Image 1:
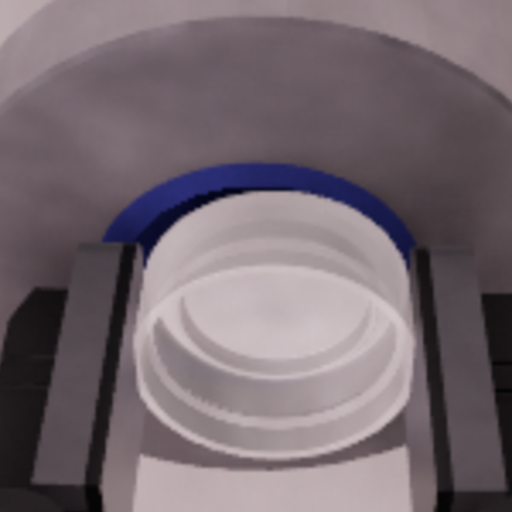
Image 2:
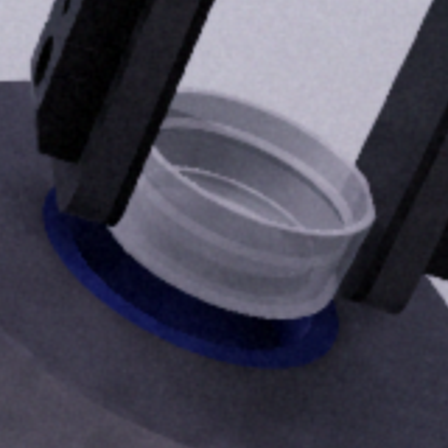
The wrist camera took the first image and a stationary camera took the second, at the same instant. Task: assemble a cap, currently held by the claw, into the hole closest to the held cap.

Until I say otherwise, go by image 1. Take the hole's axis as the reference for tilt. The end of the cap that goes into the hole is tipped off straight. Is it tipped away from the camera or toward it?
away
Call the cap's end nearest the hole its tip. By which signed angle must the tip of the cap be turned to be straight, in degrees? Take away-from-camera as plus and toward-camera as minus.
-3°
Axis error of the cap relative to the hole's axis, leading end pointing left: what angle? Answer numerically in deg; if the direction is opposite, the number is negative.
-1
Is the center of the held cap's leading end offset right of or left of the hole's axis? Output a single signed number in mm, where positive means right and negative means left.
2
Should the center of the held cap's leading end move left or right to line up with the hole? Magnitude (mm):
2 mm left
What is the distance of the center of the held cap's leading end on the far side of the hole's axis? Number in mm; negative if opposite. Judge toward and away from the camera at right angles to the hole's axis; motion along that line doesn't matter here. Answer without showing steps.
-2
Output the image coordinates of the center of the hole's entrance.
(257, 284)
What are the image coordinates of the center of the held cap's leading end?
(276, 288)
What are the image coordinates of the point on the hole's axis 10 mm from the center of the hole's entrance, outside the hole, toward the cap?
(257, 347)
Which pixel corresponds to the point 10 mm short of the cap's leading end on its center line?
(275, 349)
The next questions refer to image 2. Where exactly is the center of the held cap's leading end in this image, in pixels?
(215, 247)
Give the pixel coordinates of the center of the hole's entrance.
(192, 266)
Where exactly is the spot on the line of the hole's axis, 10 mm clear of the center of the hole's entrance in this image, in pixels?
(225, 201)
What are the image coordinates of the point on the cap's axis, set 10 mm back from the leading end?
(246, 180)
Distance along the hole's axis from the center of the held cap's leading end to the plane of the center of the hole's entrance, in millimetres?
2 mm
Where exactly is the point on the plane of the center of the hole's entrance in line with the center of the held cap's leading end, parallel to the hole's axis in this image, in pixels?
(207, 262)
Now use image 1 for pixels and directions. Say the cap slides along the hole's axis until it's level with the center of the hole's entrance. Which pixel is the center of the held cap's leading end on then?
(275, 273)
